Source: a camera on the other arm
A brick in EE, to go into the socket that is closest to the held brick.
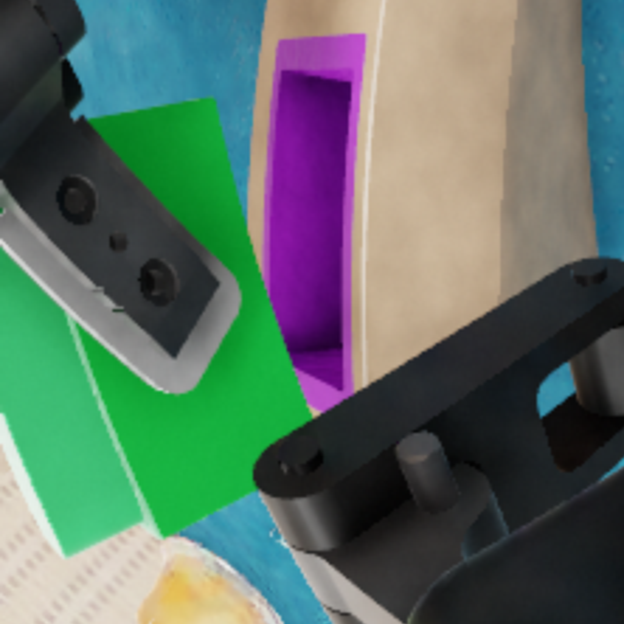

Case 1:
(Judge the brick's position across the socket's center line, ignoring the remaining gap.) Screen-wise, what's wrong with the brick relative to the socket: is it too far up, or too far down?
It's too far down on the screen.
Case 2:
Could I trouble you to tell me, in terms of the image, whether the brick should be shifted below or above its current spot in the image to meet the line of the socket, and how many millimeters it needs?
Above, 12.0 mm
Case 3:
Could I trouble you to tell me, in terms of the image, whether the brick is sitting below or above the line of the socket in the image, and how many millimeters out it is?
Below, 12.0 mm
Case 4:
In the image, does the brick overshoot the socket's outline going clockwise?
No.
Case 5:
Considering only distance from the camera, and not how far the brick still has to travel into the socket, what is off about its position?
It is too close to the camera
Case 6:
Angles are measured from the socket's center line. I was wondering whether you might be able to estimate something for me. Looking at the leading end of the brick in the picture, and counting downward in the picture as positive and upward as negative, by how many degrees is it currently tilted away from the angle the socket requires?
-16°
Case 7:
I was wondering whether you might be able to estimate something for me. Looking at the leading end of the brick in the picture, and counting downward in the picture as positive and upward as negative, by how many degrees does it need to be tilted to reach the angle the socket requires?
+16°
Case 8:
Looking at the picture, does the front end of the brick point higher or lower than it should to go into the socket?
higher
